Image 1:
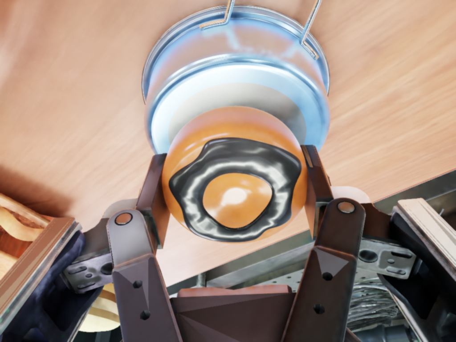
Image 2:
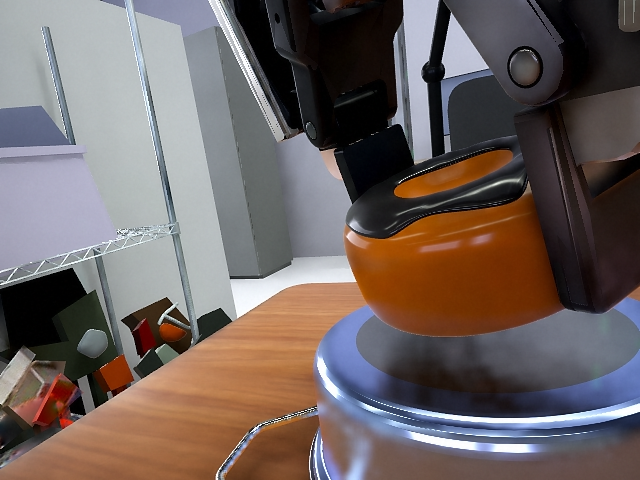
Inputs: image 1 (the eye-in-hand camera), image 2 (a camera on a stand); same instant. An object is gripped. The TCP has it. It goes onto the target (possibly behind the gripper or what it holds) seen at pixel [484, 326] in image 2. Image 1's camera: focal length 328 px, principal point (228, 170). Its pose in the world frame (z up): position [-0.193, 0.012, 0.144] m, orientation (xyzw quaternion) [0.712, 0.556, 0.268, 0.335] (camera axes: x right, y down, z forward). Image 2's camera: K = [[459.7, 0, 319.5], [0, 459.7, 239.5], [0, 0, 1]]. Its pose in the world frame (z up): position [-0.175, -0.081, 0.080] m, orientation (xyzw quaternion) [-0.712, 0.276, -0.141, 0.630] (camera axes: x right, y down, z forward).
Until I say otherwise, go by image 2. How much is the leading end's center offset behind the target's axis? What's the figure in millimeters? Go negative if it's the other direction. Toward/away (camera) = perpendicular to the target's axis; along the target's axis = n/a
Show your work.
Image 2: leading end at (484, 271), target at (484, 326)
Image 1: leading end at (234, 163), target at (237, 139)
Let g be the gap along the axis, d the offset away from image 2's camera, and s the offset to the right in image 2
s ≈ 1.1 mm
In image 2 it looks 13.4 mm out along the axis: 0.93 g + 0.37 d = 13.4
In image 1 it looks -1.5 mm across the axis (right is positive): 0.74 d - 0.67 s = -1.5
Solving: g = 14.8 mm, d = -1.0 mm
So: -1.0
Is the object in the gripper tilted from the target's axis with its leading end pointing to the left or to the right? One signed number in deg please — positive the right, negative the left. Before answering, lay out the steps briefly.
Leading end at (484, 271)
20 mm back along its center line: (460, 196)
If it were straight, that would be at (476, 190)
The difference has a component of 16.3 px to the left
At about 4.46 px/mm, that's 16.3 / 4.46 = 3.7 mm
Its tail end leans asin(3.7 / 20) = 11° that way, so its leading end points to the right
So: +11
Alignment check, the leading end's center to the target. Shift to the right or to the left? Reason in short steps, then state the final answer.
Leading end at (484, 271), target at (484, 326)
Gap along the axis ≈ 14.8 mm
Pushed straight on, it lands at (489, 328)
Its miss has a component of 4.8 px to the right
Scale that way ≈ 4.2 px/mm
Offset = 4.8 / 4.2 = 1.1 mm
So: left
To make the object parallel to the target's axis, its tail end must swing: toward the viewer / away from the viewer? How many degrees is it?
away, 10°
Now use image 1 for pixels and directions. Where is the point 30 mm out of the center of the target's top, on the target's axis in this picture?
(239, 190)
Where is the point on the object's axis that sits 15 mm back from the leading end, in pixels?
(235, 184)
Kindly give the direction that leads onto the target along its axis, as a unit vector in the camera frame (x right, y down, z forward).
[-0.01, -0.77, 0.63]
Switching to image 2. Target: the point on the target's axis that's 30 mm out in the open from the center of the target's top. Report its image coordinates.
(473, 210)
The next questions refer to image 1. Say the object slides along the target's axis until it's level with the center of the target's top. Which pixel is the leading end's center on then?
(234, 140)
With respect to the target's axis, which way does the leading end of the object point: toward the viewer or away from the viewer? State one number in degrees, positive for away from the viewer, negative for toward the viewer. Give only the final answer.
+15
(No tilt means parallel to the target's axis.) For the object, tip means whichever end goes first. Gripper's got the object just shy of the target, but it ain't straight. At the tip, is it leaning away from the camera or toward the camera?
Away
